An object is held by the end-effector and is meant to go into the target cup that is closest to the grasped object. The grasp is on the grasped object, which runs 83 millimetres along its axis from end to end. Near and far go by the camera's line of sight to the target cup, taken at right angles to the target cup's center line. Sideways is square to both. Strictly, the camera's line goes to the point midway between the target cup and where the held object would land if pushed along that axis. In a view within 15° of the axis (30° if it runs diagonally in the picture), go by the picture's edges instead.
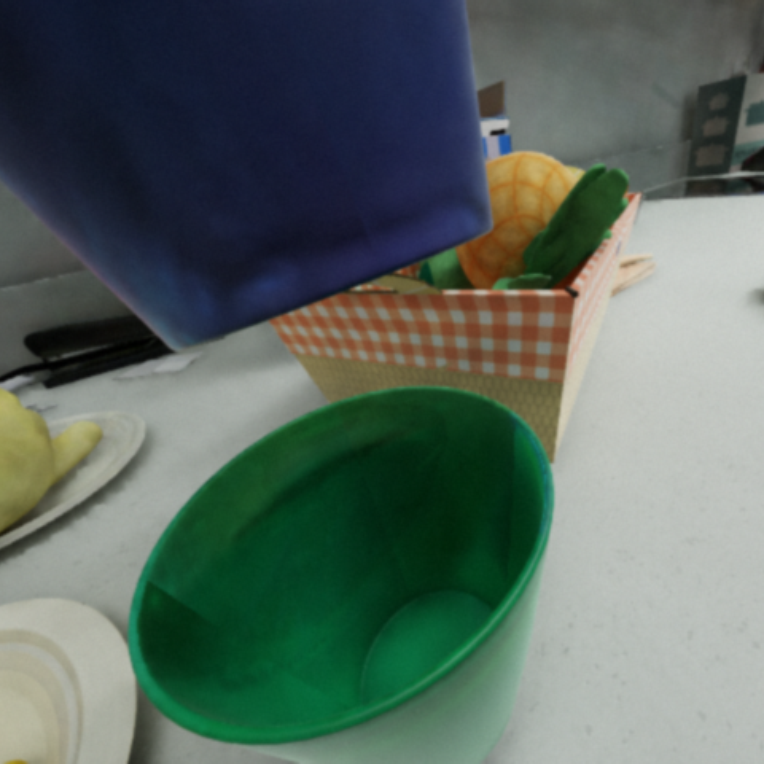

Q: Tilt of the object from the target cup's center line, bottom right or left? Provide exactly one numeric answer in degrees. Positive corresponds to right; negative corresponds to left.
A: +7
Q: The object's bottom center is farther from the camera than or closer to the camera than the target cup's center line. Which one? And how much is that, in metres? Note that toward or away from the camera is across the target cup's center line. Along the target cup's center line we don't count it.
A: Farther, 0.0019 m
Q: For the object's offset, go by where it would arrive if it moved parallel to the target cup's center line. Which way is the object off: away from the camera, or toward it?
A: away
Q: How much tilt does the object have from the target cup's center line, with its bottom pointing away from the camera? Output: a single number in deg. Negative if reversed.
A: -12
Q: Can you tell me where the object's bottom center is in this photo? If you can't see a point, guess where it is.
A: (347, 285)
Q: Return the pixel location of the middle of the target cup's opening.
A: (359, 486)
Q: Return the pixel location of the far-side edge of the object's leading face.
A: (341, 285)
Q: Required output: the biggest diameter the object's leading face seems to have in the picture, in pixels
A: 344 px
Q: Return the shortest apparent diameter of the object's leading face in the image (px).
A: 8 px
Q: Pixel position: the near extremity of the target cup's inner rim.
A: (412, 680)
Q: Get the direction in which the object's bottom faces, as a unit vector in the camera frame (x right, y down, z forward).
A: [0.33, 0.87, 0.36]
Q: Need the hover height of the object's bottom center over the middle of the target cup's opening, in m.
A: 0.0393 m
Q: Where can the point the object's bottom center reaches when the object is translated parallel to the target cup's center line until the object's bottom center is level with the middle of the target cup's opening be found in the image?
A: (404, 461)
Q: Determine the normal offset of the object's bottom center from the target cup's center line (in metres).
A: 0.0105 m
